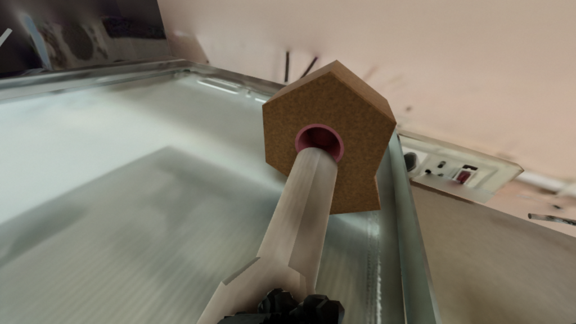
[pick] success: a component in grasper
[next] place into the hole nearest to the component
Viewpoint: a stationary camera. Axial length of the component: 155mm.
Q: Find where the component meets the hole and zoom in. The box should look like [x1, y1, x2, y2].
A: [200, 30, 470, 300]
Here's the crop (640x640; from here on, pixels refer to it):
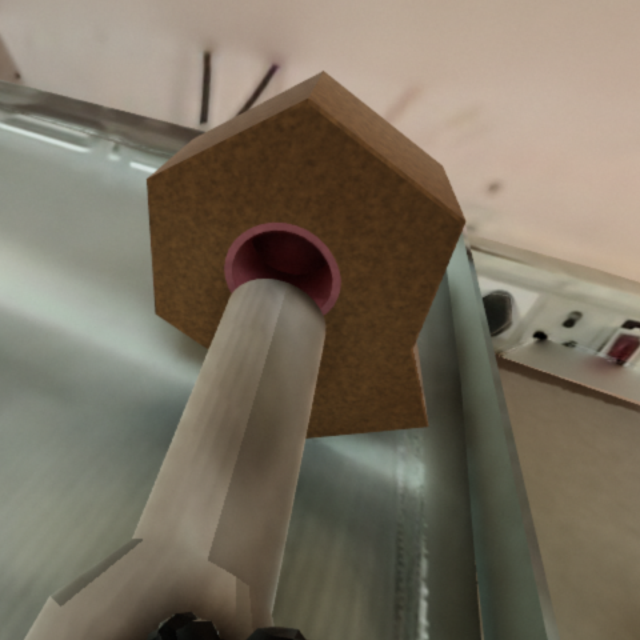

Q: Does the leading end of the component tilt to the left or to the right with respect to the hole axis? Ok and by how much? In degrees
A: Right, 3°

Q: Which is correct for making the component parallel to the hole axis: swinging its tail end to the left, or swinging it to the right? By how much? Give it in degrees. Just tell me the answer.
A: Right, 3°

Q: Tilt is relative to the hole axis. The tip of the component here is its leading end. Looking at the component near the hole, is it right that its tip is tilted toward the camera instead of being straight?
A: Yes

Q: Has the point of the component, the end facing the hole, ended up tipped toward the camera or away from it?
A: Toward the camera

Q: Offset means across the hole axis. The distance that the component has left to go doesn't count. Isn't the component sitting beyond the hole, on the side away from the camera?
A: No

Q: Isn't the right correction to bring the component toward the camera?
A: No

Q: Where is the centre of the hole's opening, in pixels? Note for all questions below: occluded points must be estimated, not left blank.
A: (281,277)

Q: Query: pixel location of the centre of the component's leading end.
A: (275,320)

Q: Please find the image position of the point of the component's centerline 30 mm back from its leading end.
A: (214,487)

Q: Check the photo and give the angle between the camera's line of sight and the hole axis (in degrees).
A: 32°

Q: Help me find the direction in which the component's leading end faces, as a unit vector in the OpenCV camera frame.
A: [0.34, -0.62, 0.71]

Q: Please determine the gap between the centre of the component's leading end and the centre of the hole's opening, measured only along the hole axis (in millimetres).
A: 15.5 mm

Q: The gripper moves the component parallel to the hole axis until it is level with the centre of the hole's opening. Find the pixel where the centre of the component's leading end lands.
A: (289,272)

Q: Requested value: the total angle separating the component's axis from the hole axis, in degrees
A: 5°
